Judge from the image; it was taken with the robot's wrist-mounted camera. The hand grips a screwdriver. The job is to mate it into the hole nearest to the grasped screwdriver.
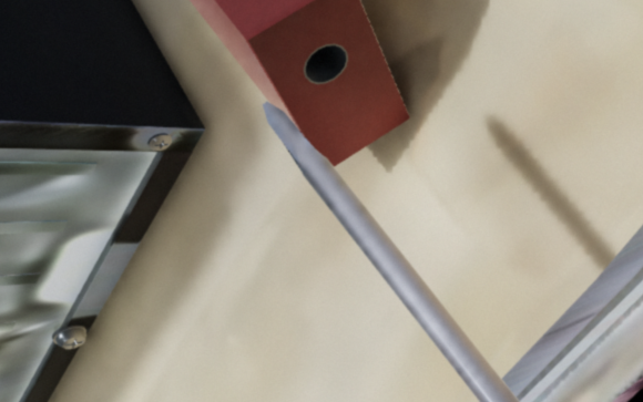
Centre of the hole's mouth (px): (326, 64)
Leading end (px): (265, 103)
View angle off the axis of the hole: 49.9°
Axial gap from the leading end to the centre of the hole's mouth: 10 mm
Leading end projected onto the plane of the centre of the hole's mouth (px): (235, 65)

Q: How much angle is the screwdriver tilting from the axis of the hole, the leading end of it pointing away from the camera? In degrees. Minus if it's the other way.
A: -0.9

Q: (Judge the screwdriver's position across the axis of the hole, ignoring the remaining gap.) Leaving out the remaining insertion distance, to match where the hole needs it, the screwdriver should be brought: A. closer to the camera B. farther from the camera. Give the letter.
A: B

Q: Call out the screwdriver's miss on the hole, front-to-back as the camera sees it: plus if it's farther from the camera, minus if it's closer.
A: -12 mm
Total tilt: 0.9°
